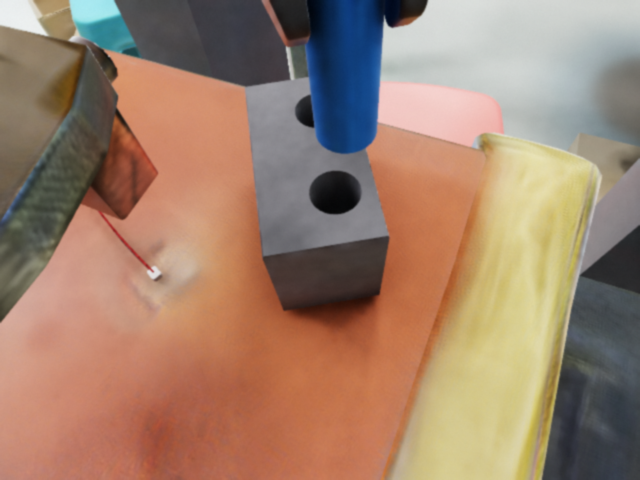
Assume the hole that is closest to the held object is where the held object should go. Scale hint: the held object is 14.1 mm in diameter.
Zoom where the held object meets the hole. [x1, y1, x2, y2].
[200, 0, 540, 340]
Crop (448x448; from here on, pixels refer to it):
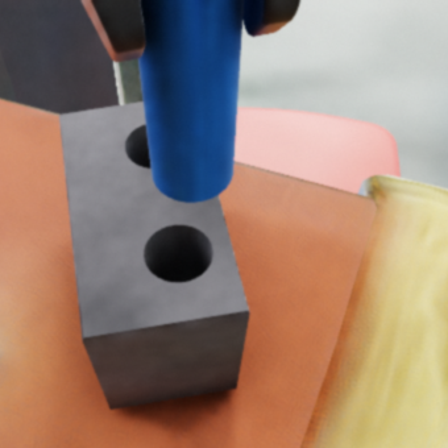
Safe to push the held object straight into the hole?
Not yet. Move the held object 3.2 mm left and 1.1 mm away from the camera. Then push it straight in.
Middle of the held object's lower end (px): [192, 174]
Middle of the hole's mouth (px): [178, 252]
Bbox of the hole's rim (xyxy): [143, 224, 213, 282]
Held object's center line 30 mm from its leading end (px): [188, 13]
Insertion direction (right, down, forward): [0.06, 0.47, 0.88]
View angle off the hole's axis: 34°
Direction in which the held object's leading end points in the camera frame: [0.07, 0.48, 0.88]
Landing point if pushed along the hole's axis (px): [193, 256]
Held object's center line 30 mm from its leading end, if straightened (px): [191, 15]
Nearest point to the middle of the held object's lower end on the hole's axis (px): [174, 169]
